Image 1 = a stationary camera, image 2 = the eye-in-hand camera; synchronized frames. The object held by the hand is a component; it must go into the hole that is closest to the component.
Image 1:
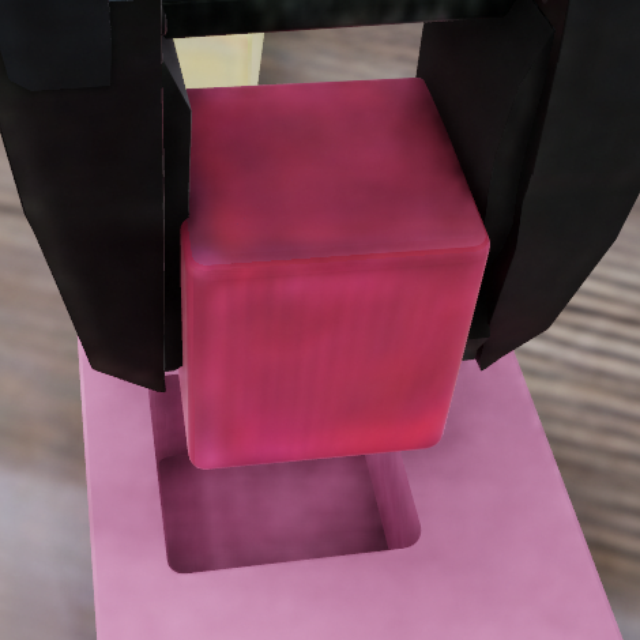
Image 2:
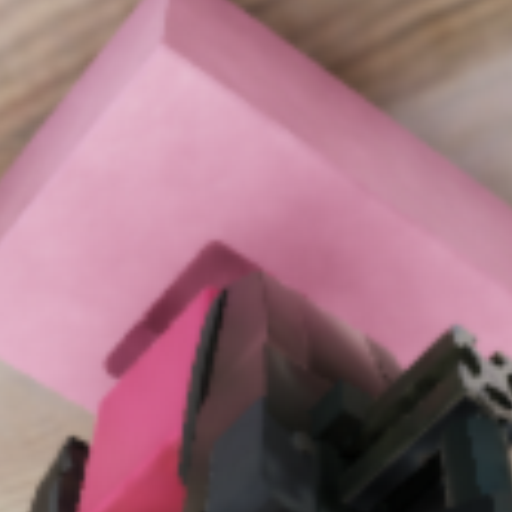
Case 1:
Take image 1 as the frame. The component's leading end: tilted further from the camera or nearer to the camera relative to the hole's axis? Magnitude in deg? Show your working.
If it were straight, the component would be seen about 44° from end-on
It's seen about 45° from end-on
Its rear end leans 45 - 44 = 1° further from the camera, so its leading end points nearer to the camera
Final answer: 1° nearer
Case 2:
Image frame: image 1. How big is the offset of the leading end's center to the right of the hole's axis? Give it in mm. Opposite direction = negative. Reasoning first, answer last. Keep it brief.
Leading end at x=299, y=369, hole at x=279, y=457
Gap along the axis ≈ 13.6 mm
Pushed straight in, it lands at x=293, y=441
Its miss has a component of 12.4 px to the right
Scale that way ≈ 7.63 px/mm
Offset = 12.4 / 7.63 = 1.6 mm
Final answer: 1.6
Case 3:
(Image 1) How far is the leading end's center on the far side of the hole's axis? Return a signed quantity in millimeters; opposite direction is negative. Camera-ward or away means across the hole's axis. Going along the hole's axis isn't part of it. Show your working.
Image 1: leading end at x=299, y=369, hole at x=279, y=457
Image 2: leading end at x=230, y=395, hole at x=235, y=355
Let g be the gap along the axis, d the offset away from image 1's camera, and s the offset to the right in image 1
s ≈ 1.6 mm
In image 1 it looks 10.8 mm out along the axis: 0.63 g + 0.77 d - 0.01 s = 10.8
In image 2 it looks 6.0 mm out along the axis: 0.63 g - 0.6 d - 0.5 s = 6.0
Solving: g = 13.6 mm, d = 2.9 mm
Final answer: 2.9
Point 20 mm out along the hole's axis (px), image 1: x=287, y=347
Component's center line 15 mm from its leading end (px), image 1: x=308, y=273
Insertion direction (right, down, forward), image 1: [-0.05, 0.58, 0.81]
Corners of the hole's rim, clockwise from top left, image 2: x=213, y=236, x=379, y=343, x=254, y=458, x=93, y=366
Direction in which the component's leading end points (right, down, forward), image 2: [0.02, -0.47, 0.88]
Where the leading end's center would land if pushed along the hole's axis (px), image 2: x=231, y=339
